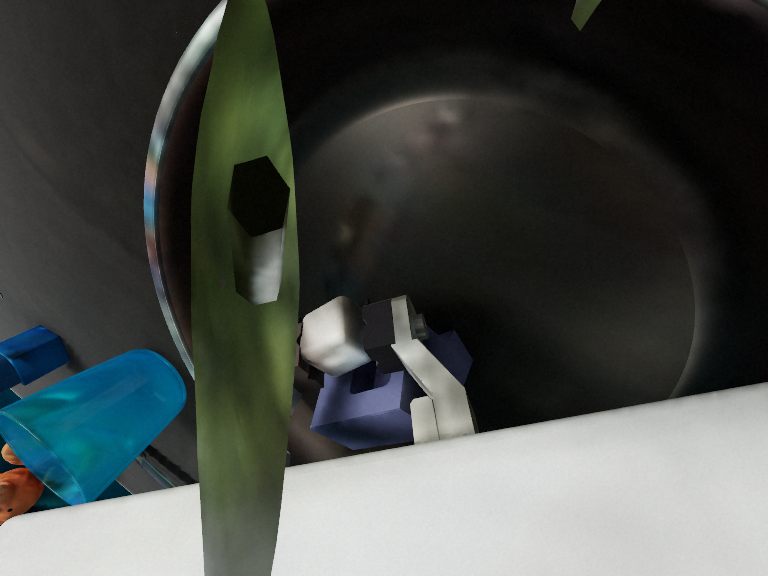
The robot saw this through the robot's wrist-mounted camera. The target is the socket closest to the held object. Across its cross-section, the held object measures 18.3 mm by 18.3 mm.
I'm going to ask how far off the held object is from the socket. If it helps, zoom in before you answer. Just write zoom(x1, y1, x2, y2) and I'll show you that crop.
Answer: zoom(280, 280, 410, 410)
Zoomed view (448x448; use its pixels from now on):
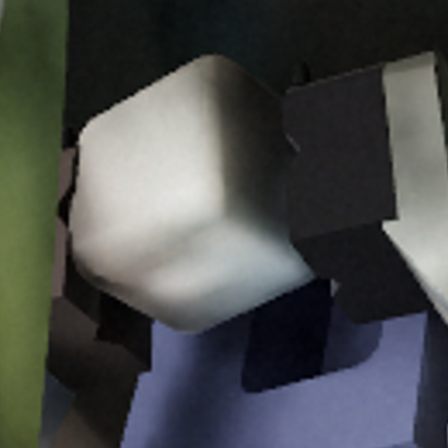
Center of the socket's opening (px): x=319, y=293
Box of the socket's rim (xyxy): [236, 188, 401, 399]
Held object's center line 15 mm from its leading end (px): x=158, y=167
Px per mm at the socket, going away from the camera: 5.9
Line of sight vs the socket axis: 54°
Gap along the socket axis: 9.0 mm
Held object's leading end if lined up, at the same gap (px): x=257, y=251
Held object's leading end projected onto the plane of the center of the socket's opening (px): x=326, y=279
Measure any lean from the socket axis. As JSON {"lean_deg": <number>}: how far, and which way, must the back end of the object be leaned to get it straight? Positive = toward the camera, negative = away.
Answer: {"lean_deg": -7}
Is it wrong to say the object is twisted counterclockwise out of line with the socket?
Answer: No
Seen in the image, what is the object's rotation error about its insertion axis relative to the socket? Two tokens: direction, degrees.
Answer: anticlockwise 10
